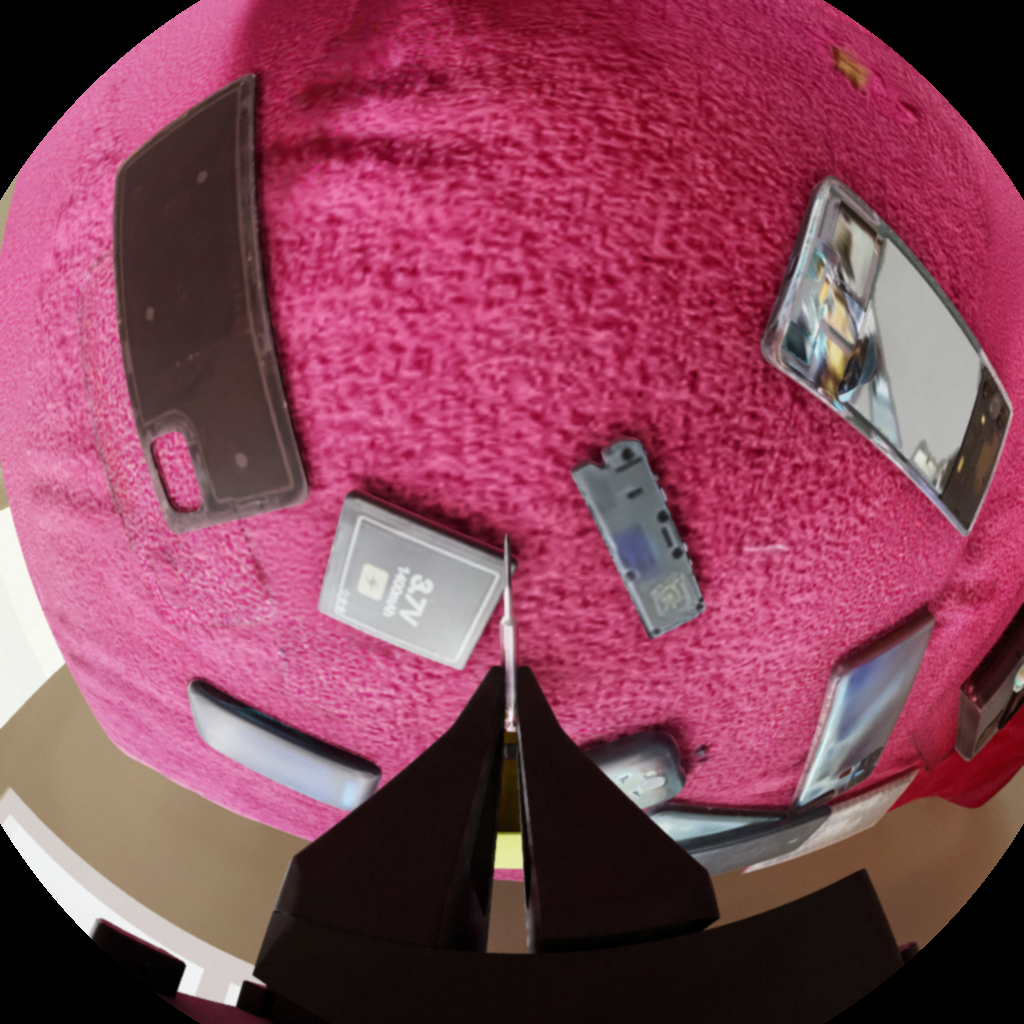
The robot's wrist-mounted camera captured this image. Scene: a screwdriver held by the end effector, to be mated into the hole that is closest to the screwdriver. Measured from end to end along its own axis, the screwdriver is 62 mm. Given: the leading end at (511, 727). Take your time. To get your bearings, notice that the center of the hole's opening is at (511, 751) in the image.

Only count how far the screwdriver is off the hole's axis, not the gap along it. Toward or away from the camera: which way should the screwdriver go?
Toward the camera
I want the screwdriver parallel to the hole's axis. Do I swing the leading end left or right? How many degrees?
0 deg
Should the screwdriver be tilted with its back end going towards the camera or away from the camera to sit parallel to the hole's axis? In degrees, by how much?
0 deg
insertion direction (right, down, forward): [0.02, 0.93, 0.36]
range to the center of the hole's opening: 13.0 cm
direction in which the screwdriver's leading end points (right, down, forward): [0.02, 0.93, 0.36]
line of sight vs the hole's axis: 36 deg
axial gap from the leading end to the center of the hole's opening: 8.6 mm
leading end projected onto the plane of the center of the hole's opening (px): (512, 744)
